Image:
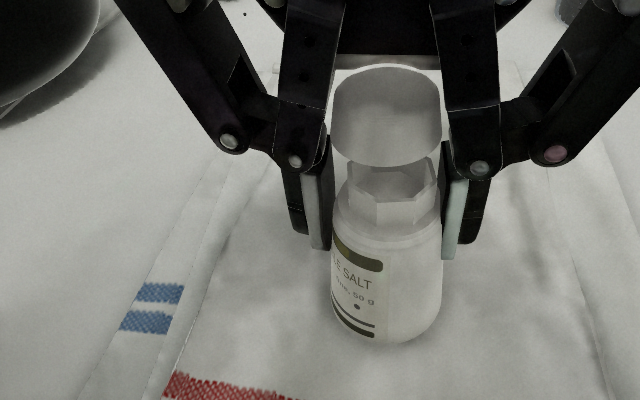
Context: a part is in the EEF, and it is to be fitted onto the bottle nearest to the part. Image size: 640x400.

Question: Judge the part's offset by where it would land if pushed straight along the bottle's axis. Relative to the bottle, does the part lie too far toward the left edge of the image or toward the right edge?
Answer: It lies too far toward the left edge.
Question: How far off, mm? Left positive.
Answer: 2.3 mm
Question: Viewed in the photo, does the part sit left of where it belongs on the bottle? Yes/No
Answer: Yes
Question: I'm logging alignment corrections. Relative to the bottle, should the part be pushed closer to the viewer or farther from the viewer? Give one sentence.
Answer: It should be pushed closer to the viewer.
